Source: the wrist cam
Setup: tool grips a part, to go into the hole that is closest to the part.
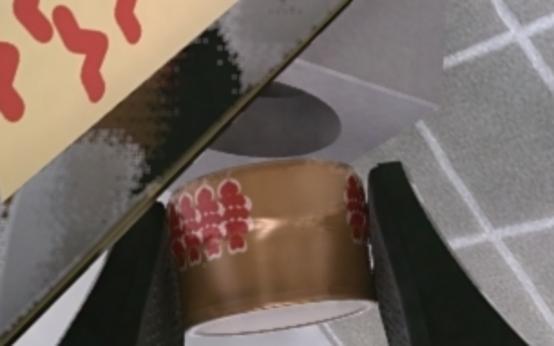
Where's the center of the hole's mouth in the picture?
(246, 119)

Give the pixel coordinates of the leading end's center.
(264, 187)

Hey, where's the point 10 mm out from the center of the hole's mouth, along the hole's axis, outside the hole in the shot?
(238, 170)

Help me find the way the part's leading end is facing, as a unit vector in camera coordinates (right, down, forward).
[-0.15, -0.91, 0.39]

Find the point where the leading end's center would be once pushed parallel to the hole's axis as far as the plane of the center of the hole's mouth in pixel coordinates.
(274, 110)

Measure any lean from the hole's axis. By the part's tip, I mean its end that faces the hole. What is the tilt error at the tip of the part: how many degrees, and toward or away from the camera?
5° toward the camera

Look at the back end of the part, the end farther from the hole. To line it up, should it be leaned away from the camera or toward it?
Toward it

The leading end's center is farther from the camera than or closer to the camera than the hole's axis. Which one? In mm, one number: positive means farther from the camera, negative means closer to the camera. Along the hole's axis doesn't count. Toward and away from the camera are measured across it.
-5.3

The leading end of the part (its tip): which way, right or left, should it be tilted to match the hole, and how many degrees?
Right, 15°

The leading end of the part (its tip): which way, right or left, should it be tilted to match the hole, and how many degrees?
Right, 15°
